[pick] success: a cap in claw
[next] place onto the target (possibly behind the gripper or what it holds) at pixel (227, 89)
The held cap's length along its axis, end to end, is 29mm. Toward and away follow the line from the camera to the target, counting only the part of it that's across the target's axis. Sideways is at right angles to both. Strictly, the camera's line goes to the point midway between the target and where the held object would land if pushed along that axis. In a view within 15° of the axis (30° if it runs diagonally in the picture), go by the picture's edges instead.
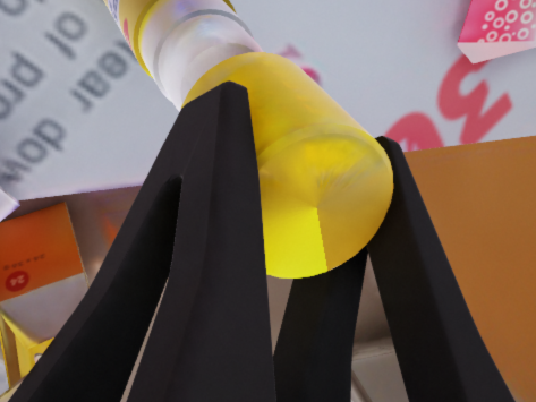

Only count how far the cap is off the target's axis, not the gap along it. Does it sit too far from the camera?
No.
